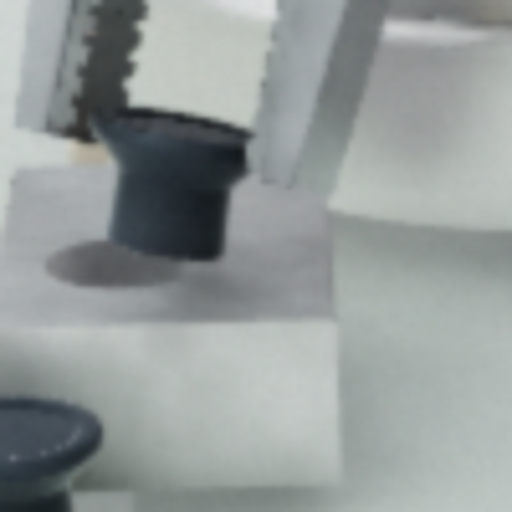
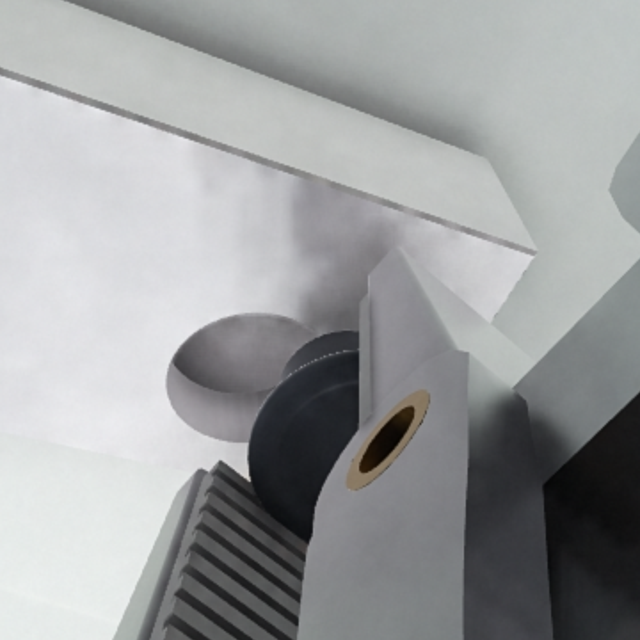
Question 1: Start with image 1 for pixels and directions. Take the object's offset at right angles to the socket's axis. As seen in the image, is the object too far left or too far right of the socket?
Too far right
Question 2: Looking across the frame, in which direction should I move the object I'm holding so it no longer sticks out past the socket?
To the left.
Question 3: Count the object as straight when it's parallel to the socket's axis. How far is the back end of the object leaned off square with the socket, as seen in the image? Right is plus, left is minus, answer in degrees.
12°
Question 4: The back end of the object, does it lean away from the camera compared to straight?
Yes
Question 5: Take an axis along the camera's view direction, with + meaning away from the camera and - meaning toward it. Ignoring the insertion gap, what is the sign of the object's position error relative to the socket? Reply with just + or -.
-
